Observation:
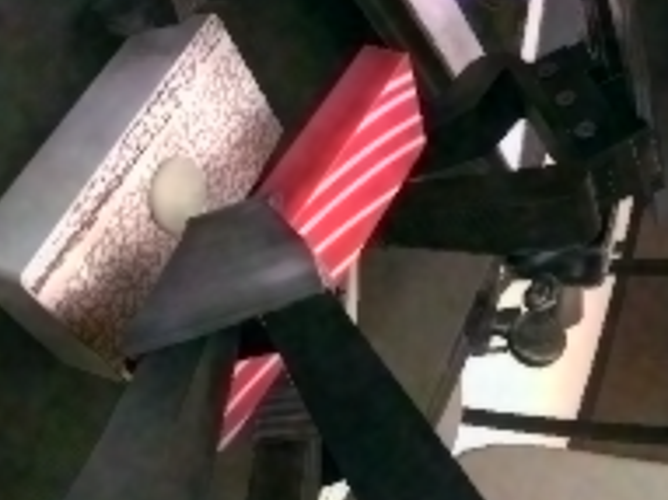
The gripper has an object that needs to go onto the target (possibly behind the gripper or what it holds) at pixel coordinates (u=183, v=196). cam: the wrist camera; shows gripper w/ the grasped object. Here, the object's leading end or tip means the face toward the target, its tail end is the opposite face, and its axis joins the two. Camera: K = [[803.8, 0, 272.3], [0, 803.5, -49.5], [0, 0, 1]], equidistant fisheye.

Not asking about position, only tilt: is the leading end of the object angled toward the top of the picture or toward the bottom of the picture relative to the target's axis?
Up
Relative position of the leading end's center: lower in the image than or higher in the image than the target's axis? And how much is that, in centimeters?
Lower, 0.43 cm
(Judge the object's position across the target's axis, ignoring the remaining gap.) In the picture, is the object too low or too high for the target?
It's too low in the picture.
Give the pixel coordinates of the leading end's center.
(278, 229)
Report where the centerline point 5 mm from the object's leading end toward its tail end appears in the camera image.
(301, 238)
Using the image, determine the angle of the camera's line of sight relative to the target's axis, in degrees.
49°
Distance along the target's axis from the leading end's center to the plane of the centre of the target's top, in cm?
2.20 cm
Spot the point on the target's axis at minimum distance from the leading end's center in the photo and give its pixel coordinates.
(277, 205)
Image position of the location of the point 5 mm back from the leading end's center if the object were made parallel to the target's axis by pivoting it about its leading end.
(302, 232)
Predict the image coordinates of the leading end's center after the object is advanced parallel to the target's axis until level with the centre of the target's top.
(184, 218)
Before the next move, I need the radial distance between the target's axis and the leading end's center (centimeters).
0.45 cm
